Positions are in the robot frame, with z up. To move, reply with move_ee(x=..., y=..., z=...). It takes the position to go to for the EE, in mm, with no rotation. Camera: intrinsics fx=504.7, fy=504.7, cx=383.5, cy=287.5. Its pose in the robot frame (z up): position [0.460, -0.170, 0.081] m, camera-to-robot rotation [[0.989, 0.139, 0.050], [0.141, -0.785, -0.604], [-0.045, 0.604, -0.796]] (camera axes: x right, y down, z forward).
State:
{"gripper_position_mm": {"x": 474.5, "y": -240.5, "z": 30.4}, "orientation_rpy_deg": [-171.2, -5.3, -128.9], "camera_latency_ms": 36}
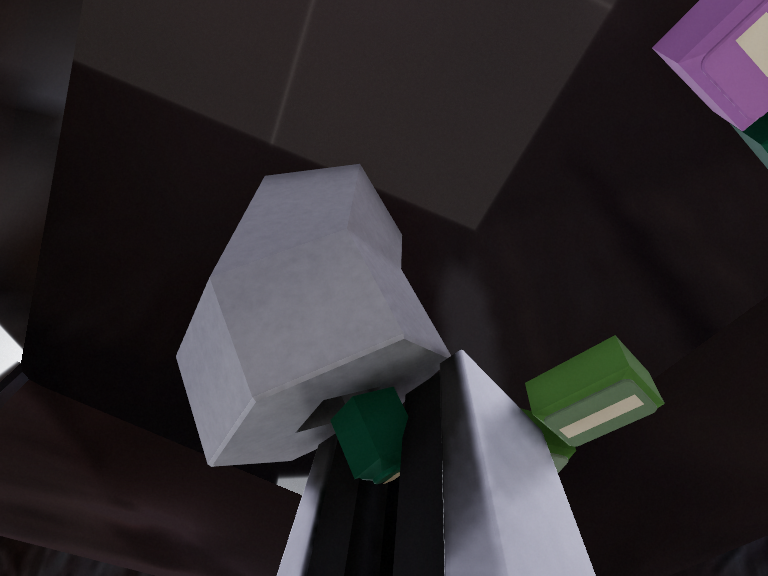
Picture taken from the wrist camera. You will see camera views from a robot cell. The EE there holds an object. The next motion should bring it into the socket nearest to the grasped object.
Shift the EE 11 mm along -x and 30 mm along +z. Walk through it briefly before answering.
Now at {"x": 474.5, "y": -240.5, "z": 30.4}
Move by {"x": -11.0, "y": 0.0, "z": 30.0}
x: 474.5 - 11.0 = 463.5
y: -240.5 + 0.0 = -240.5
z: 30.4 + 30.0 = 60.4
So: move_ee(x=463.5, y=-240.5, z=60.4)

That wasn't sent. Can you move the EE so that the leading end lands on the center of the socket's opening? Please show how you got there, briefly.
Now at {"x": 474.5, "y": -240.5, "z": 30.4}
Move by {"x": -3.5, "y": -2.4, "z": -0.1}
x: 474.5 - 3.5 = 471.0
y: -240.5 - 2.4 = -242.9
z: 30.4 - 0.1 = 30.3
So: move_ee(x=471.0, y=-242.9, z=30.3)
